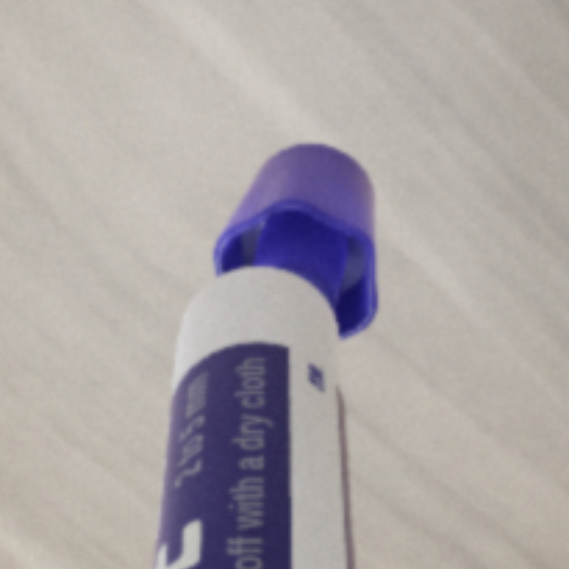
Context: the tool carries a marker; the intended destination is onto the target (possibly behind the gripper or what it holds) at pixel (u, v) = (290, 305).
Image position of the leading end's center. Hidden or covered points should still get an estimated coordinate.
(259, 337)
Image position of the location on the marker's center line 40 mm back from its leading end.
(255, 549)
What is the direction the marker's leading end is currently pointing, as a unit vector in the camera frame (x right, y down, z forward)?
[-0.02, -0.51, 0.86]
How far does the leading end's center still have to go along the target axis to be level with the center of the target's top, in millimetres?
7 mm
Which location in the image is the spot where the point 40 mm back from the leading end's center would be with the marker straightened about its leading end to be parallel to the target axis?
(208, 549)
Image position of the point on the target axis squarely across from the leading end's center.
(283, 336)
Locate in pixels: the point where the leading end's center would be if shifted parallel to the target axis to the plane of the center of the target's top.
(267, 306)
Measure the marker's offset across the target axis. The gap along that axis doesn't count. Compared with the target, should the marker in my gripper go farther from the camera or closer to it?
It should go closer to the camera.
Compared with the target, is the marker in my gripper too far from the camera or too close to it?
It's too far from the camera.
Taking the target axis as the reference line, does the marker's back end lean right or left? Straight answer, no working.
right
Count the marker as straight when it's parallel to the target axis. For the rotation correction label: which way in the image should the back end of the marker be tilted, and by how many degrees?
Left, 6°
